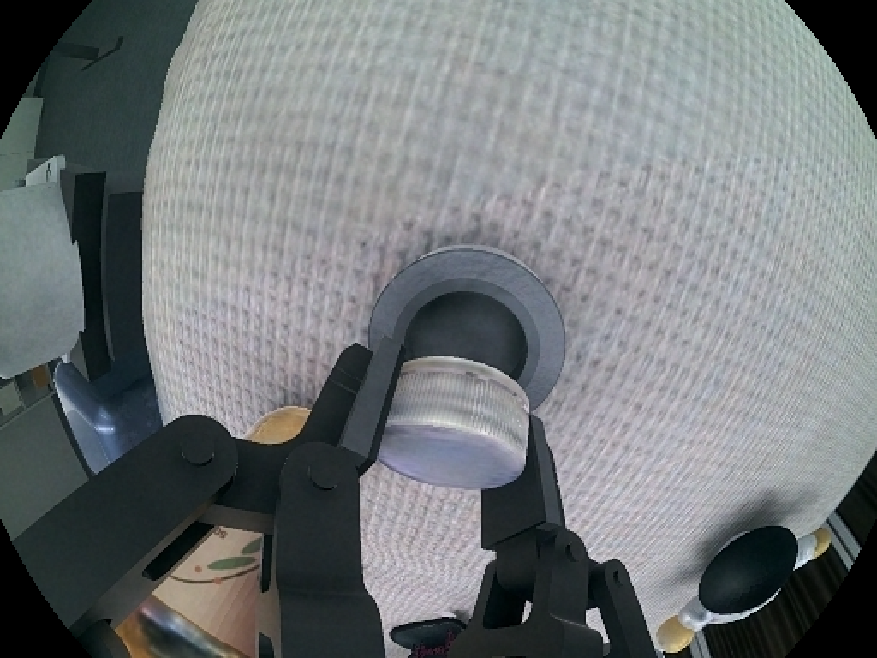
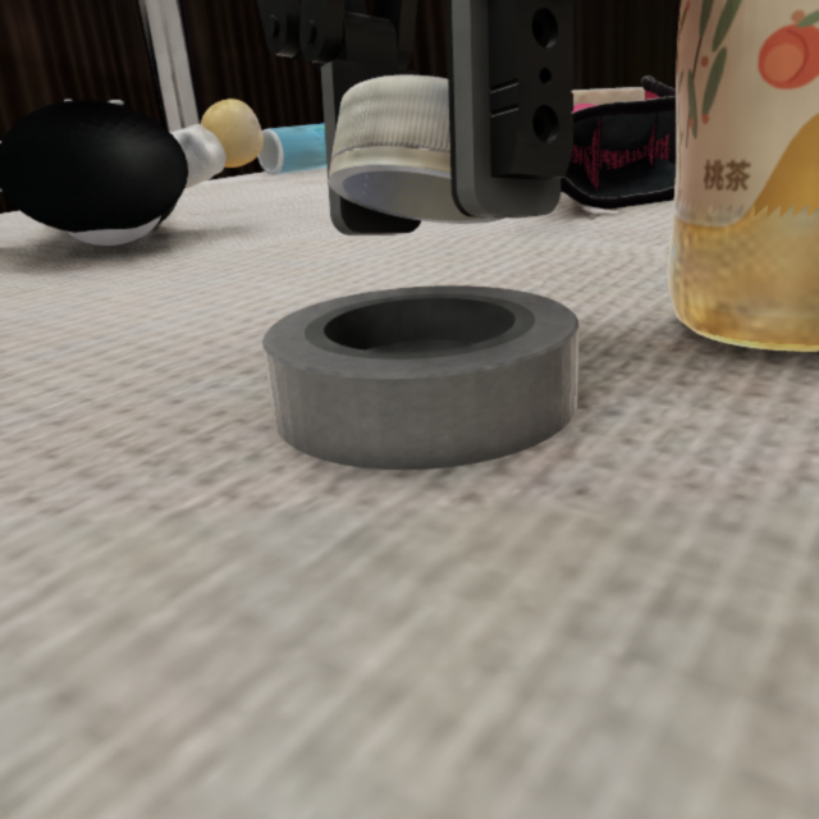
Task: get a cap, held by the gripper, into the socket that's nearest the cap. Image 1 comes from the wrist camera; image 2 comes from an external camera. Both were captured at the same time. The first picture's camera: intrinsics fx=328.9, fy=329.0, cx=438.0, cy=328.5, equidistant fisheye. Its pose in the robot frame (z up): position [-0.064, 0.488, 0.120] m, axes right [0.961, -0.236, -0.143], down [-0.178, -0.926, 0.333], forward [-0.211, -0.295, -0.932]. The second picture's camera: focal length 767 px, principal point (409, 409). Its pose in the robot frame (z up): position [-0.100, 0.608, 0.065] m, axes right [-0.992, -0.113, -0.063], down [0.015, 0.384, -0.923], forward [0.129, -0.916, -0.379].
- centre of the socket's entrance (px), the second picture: (419, 322)
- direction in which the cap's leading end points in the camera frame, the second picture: [-0.14, 0.99, 0.00]
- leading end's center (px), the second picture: (422, 198)
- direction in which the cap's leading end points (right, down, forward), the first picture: [0.19, -0.69, 0.69]
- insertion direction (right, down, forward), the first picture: [0.14, -0.33, 0.93]
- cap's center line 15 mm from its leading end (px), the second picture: (432, 127)
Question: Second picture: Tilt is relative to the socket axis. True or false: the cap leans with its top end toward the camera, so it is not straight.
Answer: False
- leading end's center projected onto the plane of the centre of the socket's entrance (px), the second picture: (428, 317)
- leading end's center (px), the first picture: (454, 404)
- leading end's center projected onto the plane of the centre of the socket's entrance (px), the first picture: (462, 363)
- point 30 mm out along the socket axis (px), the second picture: (410, 180)
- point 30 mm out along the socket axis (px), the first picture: (456, 399)
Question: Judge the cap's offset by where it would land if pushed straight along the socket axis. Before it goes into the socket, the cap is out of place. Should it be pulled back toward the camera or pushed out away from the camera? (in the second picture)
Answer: Pulled back
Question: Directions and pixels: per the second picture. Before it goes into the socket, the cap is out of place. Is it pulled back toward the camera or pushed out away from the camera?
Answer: Pushed out
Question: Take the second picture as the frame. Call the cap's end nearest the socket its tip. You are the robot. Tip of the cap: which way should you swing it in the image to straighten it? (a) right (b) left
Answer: a
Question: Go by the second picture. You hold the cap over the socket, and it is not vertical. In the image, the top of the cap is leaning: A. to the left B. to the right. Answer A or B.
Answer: B
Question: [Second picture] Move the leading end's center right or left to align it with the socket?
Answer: left
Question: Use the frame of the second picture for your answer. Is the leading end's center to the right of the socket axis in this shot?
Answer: yes
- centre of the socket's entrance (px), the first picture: (464, 352)
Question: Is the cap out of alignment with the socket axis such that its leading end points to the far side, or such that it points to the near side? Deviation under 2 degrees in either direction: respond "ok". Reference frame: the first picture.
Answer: near side
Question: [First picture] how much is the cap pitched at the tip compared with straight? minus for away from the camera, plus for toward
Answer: +25°
